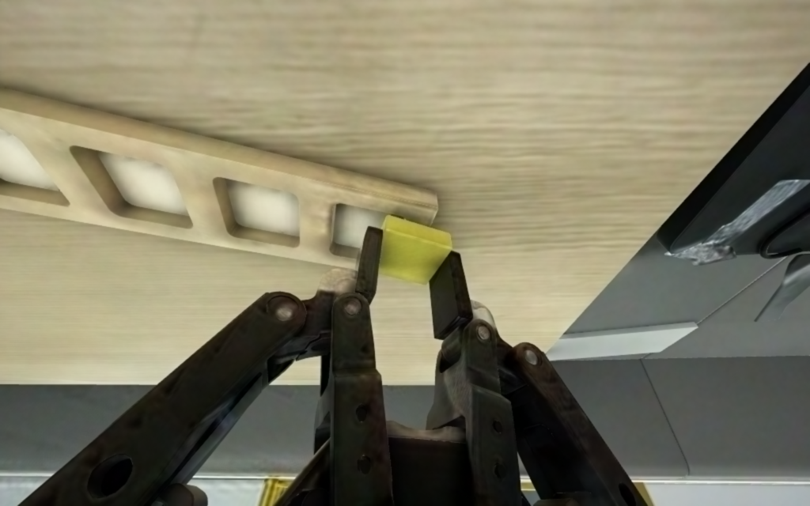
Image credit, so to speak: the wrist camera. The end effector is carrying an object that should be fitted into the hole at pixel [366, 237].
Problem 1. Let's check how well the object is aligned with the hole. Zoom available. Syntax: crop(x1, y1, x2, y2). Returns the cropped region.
crop(240, 30, 550, 340)
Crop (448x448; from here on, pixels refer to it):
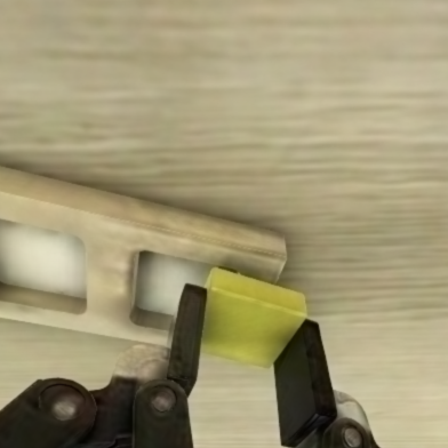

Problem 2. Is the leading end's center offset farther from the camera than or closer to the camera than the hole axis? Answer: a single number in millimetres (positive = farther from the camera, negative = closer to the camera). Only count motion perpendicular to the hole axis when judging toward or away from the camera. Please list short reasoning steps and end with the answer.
Leading end at (243, 310), hole at (182, 299)
Gap along the axis ≈ 5.8 mm
Pushed straight in, it lands at (243, 299)
Its miss has a component of 6.0 px closer to the camera
Scale that way ≈ 2.08 px/mm
Offset = 6.0 / 2.08 = 2.9 mm
Final answer: -2.9

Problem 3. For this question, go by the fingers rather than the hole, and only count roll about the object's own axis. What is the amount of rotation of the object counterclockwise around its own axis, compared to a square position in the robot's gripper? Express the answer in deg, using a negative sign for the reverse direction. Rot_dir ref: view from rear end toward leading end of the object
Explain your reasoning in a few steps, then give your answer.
Across its leading end, its midline runs from (199, 298) to (285, 322)
Square in the fingers, that would run from (199, 298) to (285, 321)
So it's rolled about 0°
Final answer: 0

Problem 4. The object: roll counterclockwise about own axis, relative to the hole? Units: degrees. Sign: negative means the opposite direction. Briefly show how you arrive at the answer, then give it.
Across its leading end, its midline runs from (199, 298) to (285, 322)
Matched to the hole, that would run from (197, 301) to (287, 319)
So it's rolled about 6° clockwise
Final answer: -6

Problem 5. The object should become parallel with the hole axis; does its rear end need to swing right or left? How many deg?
0°

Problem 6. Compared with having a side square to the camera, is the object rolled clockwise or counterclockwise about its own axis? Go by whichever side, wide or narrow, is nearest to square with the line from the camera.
Clockwise
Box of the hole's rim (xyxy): [128, 247, 244, 341]
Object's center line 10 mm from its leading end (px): (243, 331)
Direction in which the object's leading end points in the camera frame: [0.01, -0.72, 0.70]
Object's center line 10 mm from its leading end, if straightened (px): (243, 331)
